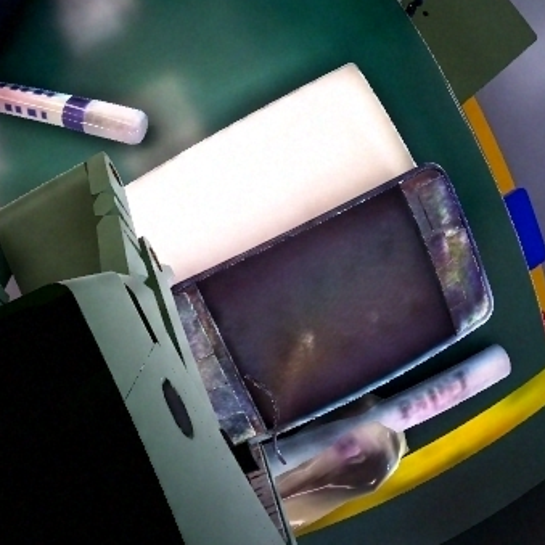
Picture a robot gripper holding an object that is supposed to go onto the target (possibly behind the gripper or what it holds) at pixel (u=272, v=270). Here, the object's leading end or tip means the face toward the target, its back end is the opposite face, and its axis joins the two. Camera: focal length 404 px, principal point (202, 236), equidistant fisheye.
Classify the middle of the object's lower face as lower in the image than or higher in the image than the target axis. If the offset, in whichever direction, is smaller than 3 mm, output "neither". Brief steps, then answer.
Leading end at (298, 328), target at (272, 270)
Gap along the axis ≈ 14.7 mm
Pushed straight on, it lands at (295, 319)
Its miss has a component of 49.8 px toward the bottom of the picture
Scale that way ≈ 2.26 px/mm
Offset = 49.8 / 2.26 = 22.0 mm
Answer: Lower
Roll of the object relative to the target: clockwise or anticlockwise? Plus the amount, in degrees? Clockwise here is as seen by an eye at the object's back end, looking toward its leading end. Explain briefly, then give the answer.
Across its leading end, its midline runs from (116, 405) to (466, 237)
Matched to the target, that would run from (122, 414) to (461, 226)
So it's rolled about 3° clockwise
Answer: 3 degrees clockwise
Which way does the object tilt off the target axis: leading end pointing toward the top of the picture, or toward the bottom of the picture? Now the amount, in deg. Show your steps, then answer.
Leading end at (298, 328)
20 mm back along its center line: (307, 340)
If it were straight, that would be at (304, 341)
The difference has a component of 1.2 px toward the top of the picture
At about 2.68 px/mm, that's 1.2 / 2.68 = 0.4 mm
Its back end leans asin(0.4 / 20) = 1° that way, so its leading end points toward the bottom of the picture
Answer: 1 degree down
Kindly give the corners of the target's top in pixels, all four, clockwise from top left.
(52, 231), (353, 59), (479, 302), (184, 459)
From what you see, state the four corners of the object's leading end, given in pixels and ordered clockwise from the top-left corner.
(77, 328), (432, 157), (491, 312), (155, 472)
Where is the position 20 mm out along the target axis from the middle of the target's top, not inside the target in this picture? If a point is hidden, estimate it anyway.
(275, 275)
